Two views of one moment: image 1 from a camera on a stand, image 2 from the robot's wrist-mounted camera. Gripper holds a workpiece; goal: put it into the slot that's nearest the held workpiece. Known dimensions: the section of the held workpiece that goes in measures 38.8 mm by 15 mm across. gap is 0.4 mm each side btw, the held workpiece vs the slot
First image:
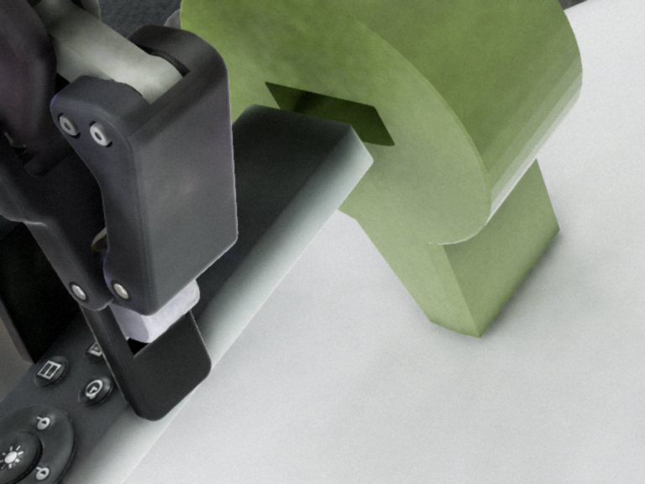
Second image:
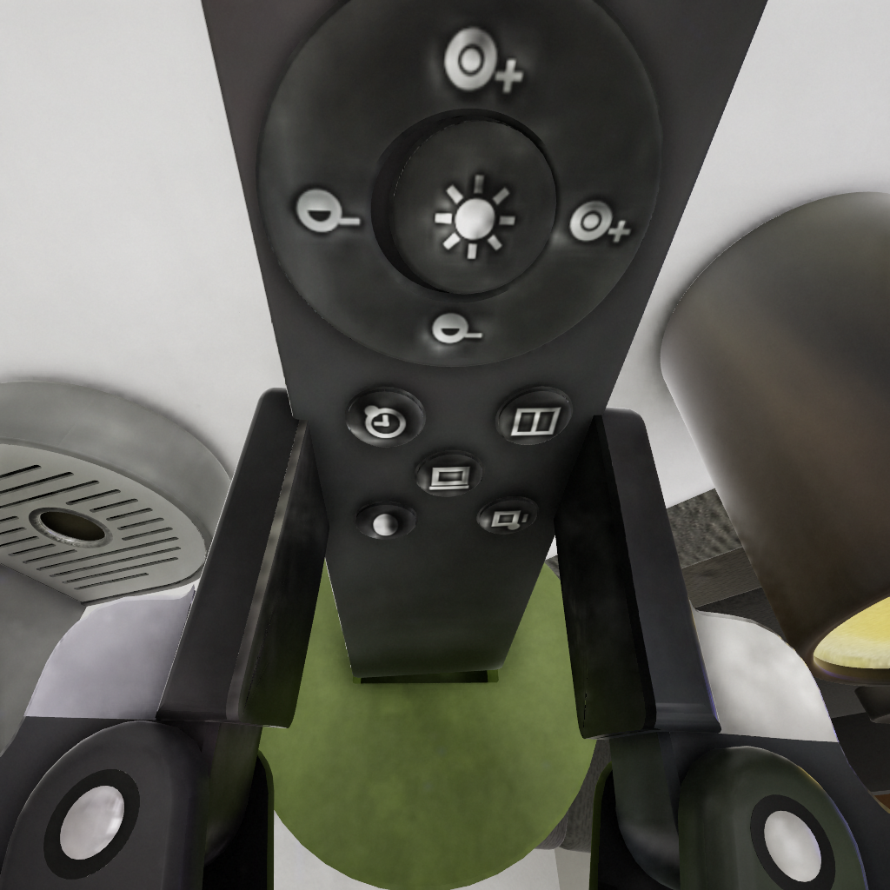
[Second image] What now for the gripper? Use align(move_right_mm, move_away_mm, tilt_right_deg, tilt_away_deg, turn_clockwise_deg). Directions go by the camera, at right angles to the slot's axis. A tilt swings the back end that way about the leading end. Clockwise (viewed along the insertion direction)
align(-0.1, 0.5, 0, -1, 3)

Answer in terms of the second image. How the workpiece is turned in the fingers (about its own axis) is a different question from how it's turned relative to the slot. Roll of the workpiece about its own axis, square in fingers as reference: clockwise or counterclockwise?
Counterclockwise
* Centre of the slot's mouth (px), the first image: [329, 115]
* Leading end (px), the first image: [313, 132]
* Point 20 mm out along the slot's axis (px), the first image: [283, 170]
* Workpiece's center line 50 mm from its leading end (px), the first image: [195, 278]
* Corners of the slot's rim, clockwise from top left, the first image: [263, 81], [374, 106], [398, 150], [288, 123]
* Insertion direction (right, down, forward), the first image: [0.58, -0.72, 0.38]
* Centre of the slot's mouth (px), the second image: [426, 653]
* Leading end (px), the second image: [427, 645]
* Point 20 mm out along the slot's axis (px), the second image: [428, 623]
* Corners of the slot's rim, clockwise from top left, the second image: [358, 625], [493, 625], [499, 682], [352, 683]
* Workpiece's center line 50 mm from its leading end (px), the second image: [436, 541]
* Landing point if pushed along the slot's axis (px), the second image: [426, 654]
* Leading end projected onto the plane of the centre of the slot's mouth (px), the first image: [328, 113]

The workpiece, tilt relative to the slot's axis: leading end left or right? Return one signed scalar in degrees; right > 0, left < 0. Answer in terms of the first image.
-0.6
